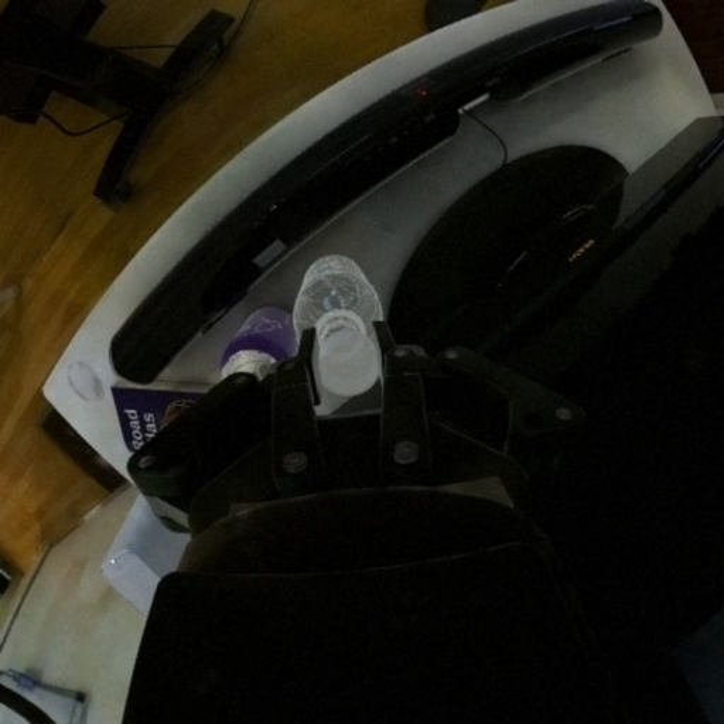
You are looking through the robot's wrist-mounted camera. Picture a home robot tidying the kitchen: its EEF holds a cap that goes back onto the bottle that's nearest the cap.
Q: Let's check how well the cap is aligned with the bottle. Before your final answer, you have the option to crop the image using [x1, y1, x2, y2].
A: [280, 270, 430, 420]
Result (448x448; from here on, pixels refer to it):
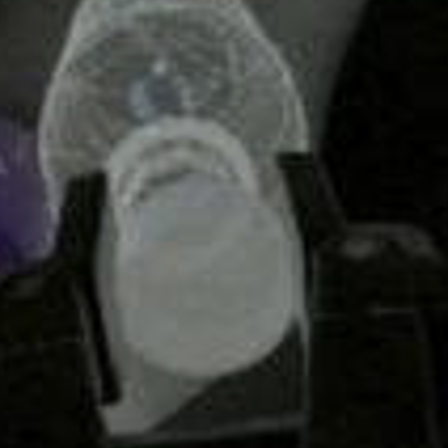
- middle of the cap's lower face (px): [203, 260]
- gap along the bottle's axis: 30.4 mm
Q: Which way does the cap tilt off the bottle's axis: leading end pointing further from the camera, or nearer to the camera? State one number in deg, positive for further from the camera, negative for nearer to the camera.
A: -4
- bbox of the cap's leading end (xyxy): [114, 177, 292, 337]
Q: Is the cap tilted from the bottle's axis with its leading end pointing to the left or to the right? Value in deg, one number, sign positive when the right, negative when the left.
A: 2
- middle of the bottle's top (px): [182, 217]
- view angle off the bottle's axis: 20 deg
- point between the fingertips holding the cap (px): [198, 220]
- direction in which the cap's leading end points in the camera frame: [-0.06, -0.46, 0.89]
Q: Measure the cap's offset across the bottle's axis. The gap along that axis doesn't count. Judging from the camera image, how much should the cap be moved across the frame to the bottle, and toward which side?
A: 2.6 mm toward the left
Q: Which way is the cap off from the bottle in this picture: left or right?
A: right
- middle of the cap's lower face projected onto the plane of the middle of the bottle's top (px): [193, 199]
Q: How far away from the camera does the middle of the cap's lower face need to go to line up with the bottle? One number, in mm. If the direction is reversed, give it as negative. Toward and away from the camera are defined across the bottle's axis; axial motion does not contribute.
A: 3.4
